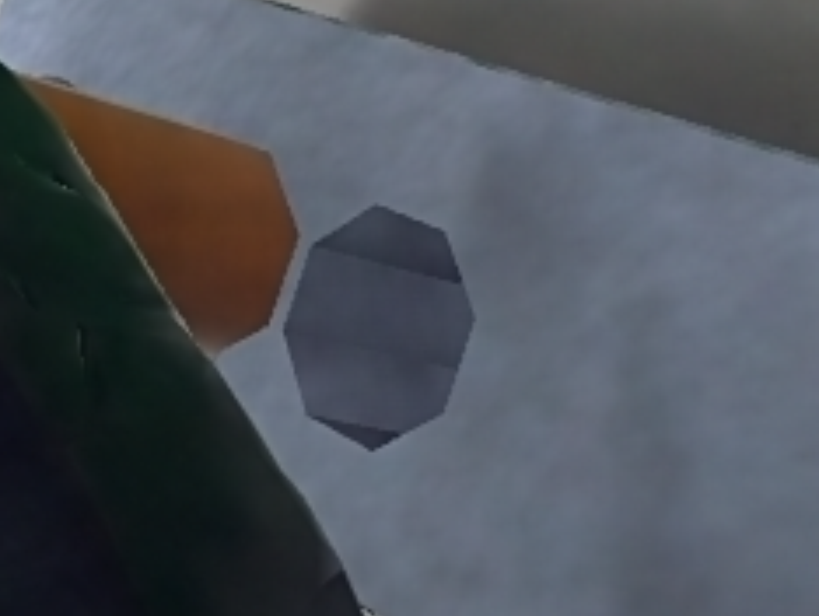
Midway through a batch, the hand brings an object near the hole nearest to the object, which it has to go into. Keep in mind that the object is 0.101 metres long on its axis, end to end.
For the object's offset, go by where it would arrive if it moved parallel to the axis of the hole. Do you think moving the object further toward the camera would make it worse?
Yes

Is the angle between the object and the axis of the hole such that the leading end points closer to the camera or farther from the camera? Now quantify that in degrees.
Farther, 7.6 degrees

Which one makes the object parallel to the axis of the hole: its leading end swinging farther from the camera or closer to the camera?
Closer
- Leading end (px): (203, 243)
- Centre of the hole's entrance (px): (374, 324)
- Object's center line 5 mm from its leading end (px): (157, 232)
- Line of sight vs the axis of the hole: 41.6 degrees
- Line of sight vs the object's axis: 39.1 degrees
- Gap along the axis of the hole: 25.1 mm
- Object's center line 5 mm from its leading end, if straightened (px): (150, 230)
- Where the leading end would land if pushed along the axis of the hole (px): (442, 303)
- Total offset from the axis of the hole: 6.7 mm
